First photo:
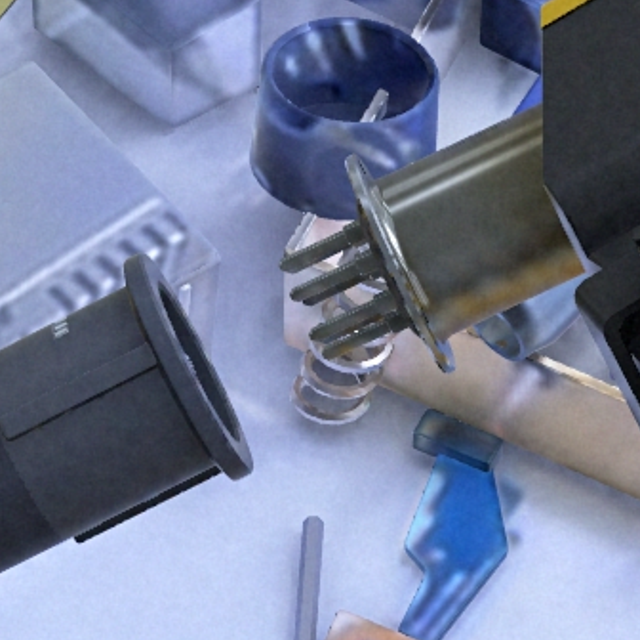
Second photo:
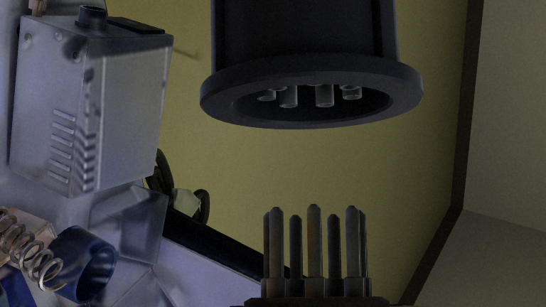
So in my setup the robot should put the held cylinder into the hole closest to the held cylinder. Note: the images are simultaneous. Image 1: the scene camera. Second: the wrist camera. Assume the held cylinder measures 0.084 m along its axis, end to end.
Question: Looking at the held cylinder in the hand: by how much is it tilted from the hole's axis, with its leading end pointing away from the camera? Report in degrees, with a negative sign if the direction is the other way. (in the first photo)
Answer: 1.4
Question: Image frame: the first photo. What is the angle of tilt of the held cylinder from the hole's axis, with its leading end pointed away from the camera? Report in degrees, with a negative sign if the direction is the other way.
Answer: 1.4
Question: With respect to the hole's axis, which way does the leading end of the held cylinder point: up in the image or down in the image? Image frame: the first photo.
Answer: up
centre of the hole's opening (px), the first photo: [198, 361]
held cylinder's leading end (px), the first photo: [301, 310]
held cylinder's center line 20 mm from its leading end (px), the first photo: [451, 239]
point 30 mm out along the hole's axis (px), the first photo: [419, 250]
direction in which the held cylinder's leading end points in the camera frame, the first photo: [-0.90, 0.42, 0.11]
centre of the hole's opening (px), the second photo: [310, 106]
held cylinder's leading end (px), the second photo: [314, 210]
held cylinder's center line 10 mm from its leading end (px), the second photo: [315, 287]
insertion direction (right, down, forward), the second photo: [-0.02, -0.99, 0.17]
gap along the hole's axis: 14 mm
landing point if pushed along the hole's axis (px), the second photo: [310, 106]
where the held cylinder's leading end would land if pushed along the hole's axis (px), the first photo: [198, 361]
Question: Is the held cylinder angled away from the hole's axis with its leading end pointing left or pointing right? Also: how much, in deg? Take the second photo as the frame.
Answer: 0.5° right
